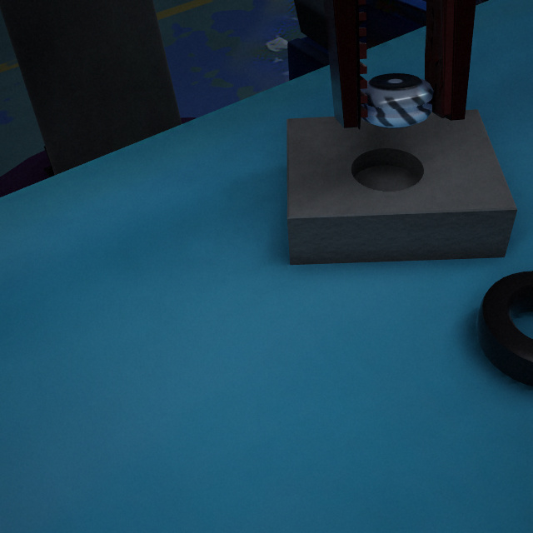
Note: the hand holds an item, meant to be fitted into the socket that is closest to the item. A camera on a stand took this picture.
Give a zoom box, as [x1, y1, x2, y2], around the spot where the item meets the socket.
[330, 10, 520, 200]
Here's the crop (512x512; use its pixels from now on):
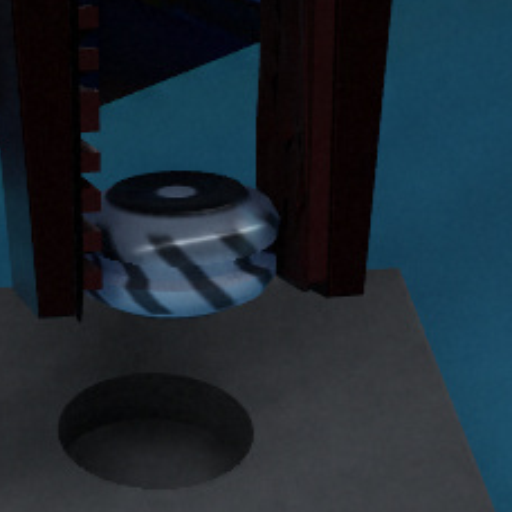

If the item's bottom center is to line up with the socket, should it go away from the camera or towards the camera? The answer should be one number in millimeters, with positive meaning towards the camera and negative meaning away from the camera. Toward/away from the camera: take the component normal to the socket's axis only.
-2

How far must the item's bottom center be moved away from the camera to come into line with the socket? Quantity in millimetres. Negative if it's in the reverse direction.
2

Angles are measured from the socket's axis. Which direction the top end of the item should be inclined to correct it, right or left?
It should be inclined to the right.

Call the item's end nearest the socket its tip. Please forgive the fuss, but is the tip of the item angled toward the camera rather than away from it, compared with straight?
Yes

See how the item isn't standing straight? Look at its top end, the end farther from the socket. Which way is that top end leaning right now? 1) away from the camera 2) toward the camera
1
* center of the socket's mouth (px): (154, 429)
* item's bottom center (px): (172, 295)
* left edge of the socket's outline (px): (57, 424)
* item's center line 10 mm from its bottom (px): (176, 208)
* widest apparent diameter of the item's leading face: 177 px
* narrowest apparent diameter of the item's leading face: 63 px
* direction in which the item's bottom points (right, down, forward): [0.07, 0.84, 0.54]
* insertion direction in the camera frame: [0.07, 0.71, 0.71]
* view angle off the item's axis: 69.4 degrees
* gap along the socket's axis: 21 mm
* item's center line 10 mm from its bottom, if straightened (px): (178, 216)
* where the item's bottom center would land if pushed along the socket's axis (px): (160, 441)
